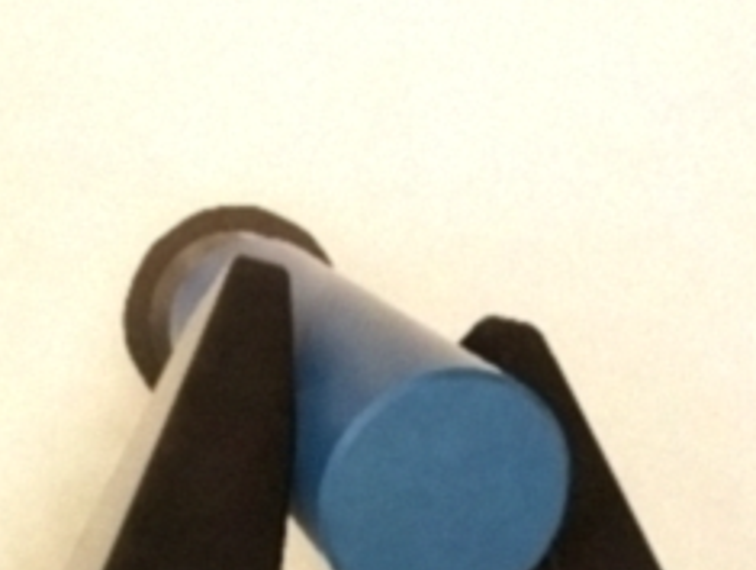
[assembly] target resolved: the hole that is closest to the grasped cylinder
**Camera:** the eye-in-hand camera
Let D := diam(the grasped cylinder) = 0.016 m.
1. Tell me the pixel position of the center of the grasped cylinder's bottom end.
(254, 322)

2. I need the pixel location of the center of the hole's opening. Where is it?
(235, 319)

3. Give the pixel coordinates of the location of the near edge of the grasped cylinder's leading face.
(170, 307)

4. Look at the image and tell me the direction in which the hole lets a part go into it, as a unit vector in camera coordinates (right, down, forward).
[-0.32, 0.15, 0.94]

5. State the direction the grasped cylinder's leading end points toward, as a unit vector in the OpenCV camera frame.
[-0.23, -0.01, 0.97]

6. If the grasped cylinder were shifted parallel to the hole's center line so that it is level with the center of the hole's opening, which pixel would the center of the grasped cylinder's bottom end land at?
(232, 319)

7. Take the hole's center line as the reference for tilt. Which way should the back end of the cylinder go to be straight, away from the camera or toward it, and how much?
Away from the camera, 3 degrees.

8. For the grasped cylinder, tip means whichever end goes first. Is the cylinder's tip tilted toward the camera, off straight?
No.

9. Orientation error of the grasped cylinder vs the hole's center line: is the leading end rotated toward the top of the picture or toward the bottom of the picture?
up

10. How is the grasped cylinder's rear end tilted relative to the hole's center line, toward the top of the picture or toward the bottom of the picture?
down

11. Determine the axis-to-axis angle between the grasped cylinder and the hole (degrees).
11
